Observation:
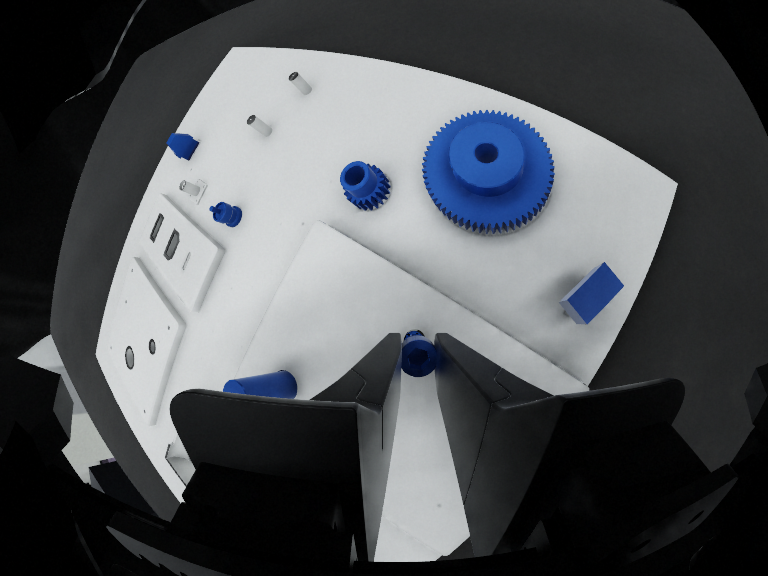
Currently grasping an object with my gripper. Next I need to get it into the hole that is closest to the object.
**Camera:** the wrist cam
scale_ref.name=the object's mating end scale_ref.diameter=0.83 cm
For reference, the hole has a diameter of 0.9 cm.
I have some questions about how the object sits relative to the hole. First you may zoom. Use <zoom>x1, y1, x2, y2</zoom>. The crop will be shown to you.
<zoom>350, 290, 450, 390</zoom>
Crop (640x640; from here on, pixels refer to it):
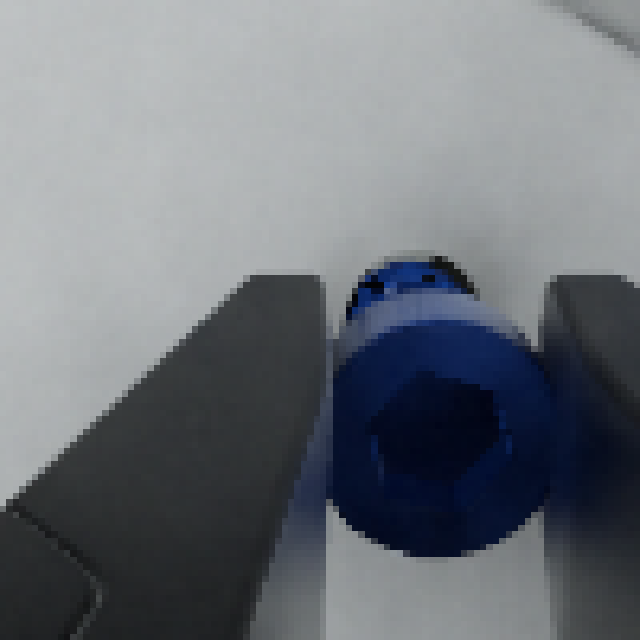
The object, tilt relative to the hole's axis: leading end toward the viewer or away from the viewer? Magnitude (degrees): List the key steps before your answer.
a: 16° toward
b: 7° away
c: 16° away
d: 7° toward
Leading end at [406, 321]
20 mm back along its center line: [429, 399]
If it were straight, that would be at [312, 338]
The difference has a component of 97.5 px toward the viewer
At about 17.41 px/mm, that's 97.5 / 17.41 = 5.6 mm
Its back end leans asin(5.6 / 20) = 16° that way, so its leading end points away from the viewer
Answer: c
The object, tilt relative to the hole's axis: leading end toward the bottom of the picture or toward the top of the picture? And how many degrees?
up, 13°
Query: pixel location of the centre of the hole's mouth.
[414, 319]
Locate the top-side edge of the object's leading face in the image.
[395, 259]
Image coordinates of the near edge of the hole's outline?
[479, 307]
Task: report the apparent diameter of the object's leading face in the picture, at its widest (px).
128 px
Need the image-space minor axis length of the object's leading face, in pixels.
123 px
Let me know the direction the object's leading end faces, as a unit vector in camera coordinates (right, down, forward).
[0.03, -0.06, 1.00]
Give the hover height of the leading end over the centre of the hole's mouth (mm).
3.6 mm
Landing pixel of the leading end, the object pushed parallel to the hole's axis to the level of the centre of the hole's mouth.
[420, 318]
